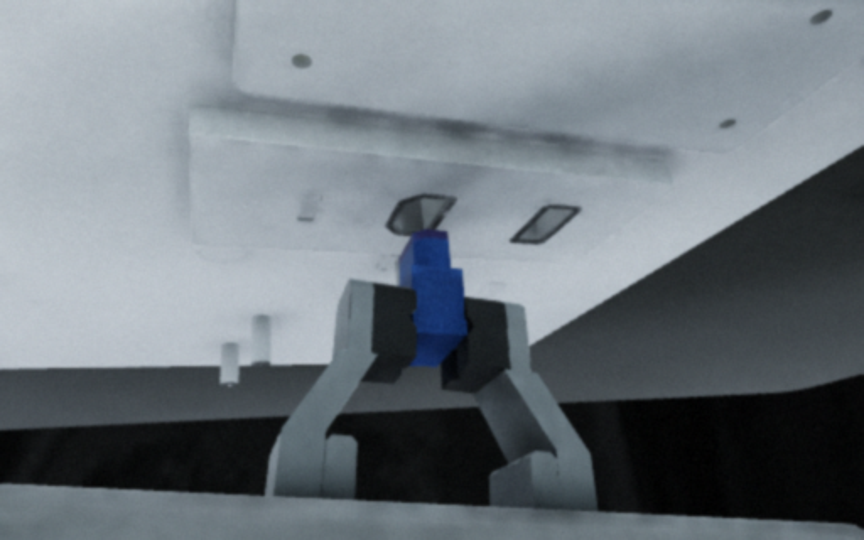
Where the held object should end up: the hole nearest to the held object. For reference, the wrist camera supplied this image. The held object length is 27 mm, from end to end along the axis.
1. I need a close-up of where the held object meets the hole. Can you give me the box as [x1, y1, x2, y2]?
[290, 140, 540, 390]
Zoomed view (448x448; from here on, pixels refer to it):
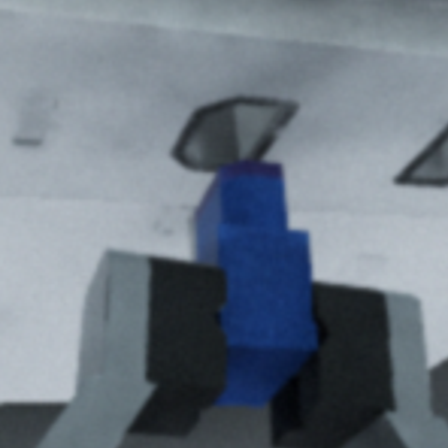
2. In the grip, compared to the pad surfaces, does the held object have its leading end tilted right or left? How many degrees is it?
left, 5 degrees
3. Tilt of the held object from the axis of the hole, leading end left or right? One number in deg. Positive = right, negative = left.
1
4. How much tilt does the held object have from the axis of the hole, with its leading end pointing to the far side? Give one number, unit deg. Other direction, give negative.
6
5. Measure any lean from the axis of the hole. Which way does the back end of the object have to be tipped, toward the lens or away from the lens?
Away from the lens
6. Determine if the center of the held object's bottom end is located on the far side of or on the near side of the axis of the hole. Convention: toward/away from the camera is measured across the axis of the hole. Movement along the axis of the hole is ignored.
near side
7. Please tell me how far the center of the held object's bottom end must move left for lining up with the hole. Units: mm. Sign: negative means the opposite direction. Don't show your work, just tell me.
-0.1
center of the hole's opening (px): [229, 136]
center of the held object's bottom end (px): [234, 192]
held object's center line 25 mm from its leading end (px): [248, 361]
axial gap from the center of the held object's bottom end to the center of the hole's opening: 9.7 mm
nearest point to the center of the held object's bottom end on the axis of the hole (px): [235, 198]
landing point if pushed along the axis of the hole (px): [228, 130]
